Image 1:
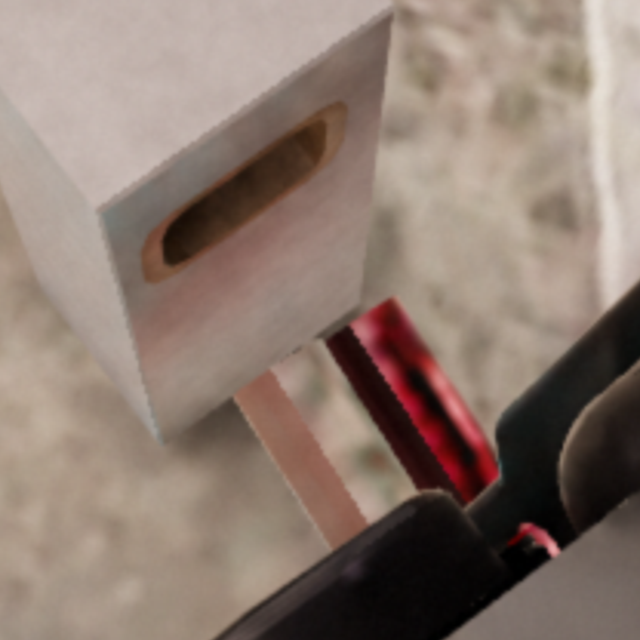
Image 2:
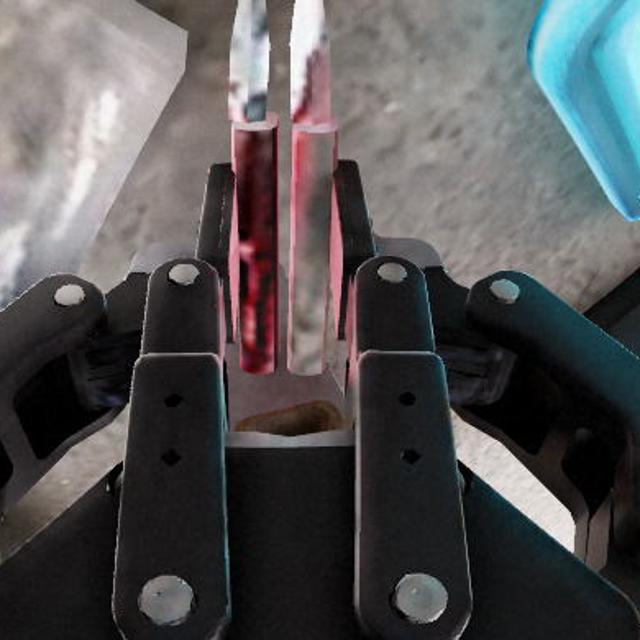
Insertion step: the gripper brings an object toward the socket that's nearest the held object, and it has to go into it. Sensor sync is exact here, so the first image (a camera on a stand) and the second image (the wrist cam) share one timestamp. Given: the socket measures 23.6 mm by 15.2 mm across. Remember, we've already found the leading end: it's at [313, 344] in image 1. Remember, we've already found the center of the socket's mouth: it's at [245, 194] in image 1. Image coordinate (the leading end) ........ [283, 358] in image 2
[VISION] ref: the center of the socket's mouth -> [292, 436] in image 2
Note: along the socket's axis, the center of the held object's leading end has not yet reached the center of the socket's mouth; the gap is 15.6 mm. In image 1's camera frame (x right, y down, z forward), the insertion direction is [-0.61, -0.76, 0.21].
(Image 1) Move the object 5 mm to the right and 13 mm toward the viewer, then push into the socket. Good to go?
No. Tilt the object's rear end 6° to the right and 10° toward the viewer, pivoting on its leading end. Roll it 18° anticlockwise, as seen from its rear end. Then make that move, and slide it straight in.
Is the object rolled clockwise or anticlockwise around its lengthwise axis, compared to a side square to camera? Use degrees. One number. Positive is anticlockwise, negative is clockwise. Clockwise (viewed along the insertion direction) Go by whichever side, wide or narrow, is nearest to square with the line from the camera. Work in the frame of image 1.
-29
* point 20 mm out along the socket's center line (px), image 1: [352, 327]
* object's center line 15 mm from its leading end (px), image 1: [381, 450]
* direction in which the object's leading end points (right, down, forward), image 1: [-0.54, -0.84, 0.03]
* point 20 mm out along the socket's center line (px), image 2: [293, 391]
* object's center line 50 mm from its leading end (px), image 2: [285, 179]
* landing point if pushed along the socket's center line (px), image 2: [282, 394]
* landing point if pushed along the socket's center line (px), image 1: [235, 246]
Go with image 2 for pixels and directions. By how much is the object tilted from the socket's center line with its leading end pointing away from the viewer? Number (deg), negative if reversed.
-12
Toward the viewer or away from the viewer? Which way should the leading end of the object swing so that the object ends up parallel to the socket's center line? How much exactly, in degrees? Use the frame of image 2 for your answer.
away, 12°
